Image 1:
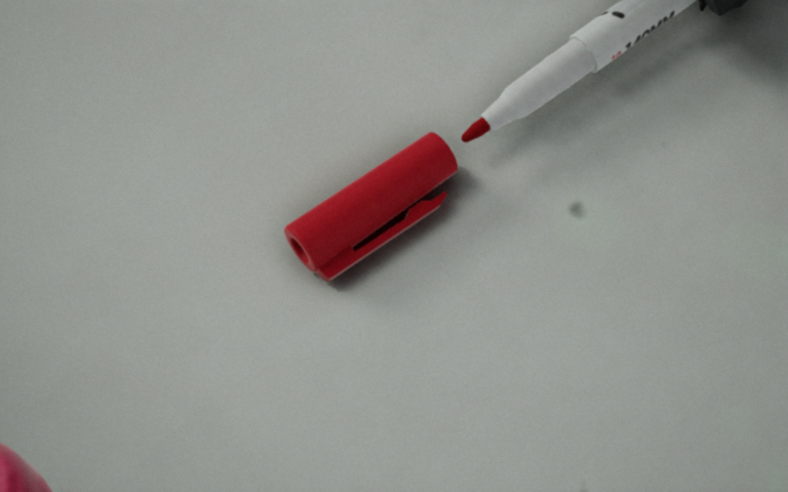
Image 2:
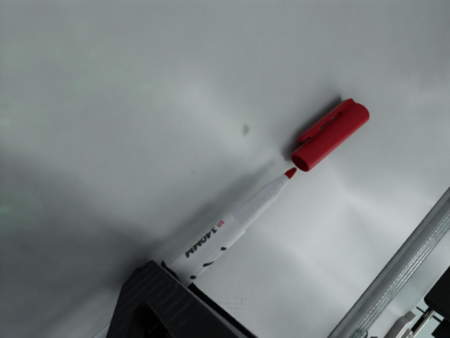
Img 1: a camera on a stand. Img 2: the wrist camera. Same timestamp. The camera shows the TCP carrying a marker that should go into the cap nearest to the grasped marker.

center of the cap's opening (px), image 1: [443, 151]
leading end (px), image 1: [462, 140]
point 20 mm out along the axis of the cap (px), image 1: [512, 104]
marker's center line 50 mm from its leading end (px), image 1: [632, 19]
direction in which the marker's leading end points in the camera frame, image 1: [-0.79, 0.57, -0.23]
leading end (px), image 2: [296, 168]
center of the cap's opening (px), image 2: [299, 163]
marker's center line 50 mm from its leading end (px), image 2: [209, 247]
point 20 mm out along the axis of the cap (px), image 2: [267, 190]
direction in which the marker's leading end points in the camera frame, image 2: [0.75, -0.63, 0.19]
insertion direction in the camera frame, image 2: [0.77, -0.62, 0.15]
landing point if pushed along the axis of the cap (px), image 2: [302, 162]
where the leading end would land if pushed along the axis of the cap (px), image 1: [447, 150]
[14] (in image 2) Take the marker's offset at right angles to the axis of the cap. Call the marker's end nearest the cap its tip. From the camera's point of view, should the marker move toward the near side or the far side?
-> Toward the far side.
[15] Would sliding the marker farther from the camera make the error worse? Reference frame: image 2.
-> No
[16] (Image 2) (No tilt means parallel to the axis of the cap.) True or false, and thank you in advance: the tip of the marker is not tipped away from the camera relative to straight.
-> False
